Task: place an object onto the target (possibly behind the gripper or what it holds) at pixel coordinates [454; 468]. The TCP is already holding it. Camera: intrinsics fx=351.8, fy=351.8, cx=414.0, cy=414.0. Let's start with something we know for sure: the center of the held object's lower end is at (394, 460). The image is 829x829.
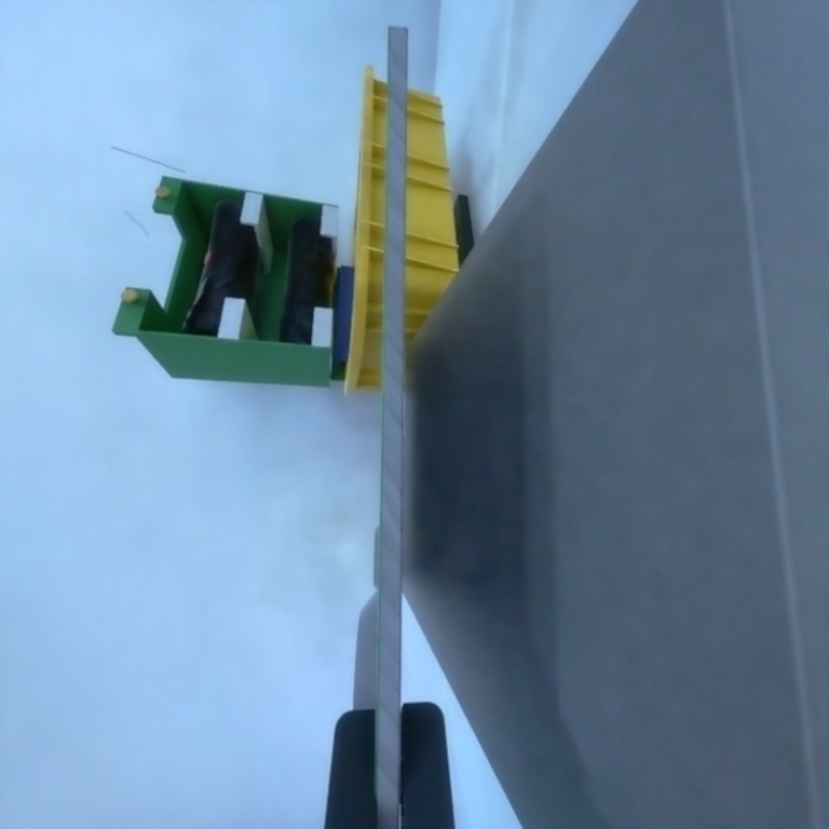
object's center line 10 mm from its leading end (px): (373, 460)
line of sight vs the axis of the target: 71°
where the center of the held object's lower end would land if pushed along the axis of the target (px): (445, 461)
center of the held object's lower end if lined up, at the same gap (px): (399, 467)
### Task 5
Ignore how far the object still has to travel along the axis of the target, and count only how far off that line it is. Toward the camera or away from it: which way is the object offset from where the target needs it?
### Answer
Away
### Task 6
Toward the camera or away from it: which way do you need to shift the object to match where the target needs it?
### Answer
Toward
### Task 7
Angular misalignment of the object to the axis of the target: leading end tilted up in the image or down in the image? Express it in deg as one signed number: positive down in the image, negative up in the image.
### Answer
-1
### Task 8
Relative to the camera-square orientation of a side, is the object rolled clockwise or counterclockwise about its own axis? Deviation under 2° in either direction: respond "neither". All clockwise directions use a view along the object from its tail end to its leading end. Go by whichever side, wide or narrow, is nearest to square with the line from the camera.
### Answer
neither
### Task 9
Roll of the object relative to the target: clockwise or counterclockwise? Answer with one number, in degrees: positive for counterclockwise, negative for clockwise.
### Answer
-1
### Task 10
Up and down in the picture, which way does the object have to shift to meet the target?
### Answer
Down
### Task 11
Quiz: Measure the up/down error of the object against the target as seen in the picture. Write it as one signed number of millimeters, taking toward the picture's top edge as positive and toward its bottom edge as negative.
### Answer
+3.5 mm
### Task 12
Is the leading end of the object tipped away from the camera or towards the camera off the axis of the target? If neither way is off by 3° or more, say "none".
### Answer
towards
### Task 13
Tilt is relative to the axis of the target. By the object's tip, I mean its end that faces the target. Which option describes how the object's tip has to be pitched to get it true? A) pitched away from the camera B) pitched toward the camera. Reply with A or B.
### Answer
A
